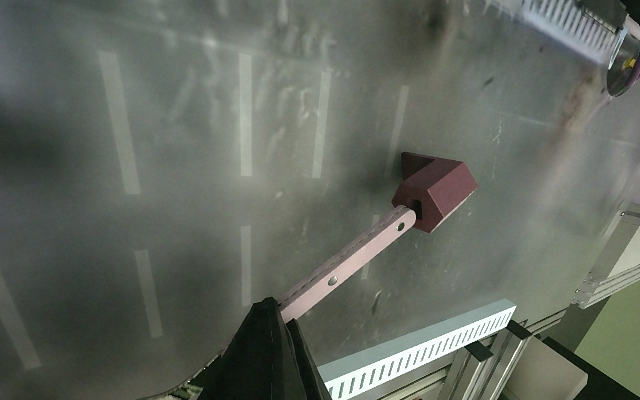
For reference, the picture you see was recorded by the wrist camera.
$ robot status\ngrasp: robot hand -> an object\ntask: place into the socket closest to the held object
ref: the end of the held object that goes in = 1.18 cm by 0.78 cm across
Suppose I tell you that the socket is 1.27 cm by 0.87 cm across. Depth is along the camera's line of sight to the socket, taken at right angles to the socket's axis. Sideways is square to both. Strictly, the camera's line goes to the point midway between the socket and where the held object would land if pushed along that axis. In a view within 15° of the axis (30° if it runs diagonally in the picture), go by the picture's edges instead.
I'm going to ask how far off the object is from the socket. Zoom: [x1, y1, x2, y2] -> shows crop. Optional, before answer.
[340, 180, 440, 280]
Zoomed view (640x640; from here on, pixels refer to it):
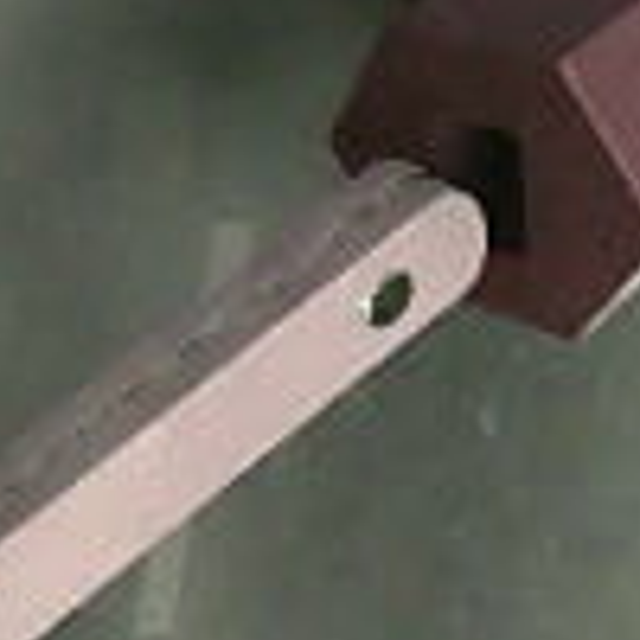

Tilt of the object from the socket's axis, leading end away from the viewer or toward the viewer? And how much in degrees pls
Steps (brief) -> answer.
If it were straight, the object would be seen about 48° from end-on
It's seen about 63° from end-on
Its tail end leans 63 - 48 = 15° away from the viewer, so its leading end points toward the viewer
Answer: toward, 15°

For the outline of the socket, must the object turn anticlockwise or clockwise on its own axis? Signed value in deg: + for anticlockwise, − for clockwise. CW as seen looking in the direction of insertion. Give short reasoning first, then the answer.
Across its leading end, its midline runs from (418, 184) to (488, 219)
Matched to the socket, that would run from (418, 185) to (488, 219)
So it's rolled about 2° clockwise
Answer: +2
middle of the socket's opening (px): (477, 184)
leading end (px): (452, 201)
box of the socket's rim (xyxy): [426, 111, 527, 259]
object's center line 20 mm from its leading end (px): (279, 340)
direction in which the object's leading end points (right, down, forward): [0.80, -0.57, 0.17]
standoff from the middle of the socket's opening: 3.5 mm
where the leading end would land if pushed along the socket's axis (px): (476, 182)
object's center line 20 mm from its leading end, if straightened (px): (301, 322)
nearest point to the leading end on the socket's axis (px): (453, 204)
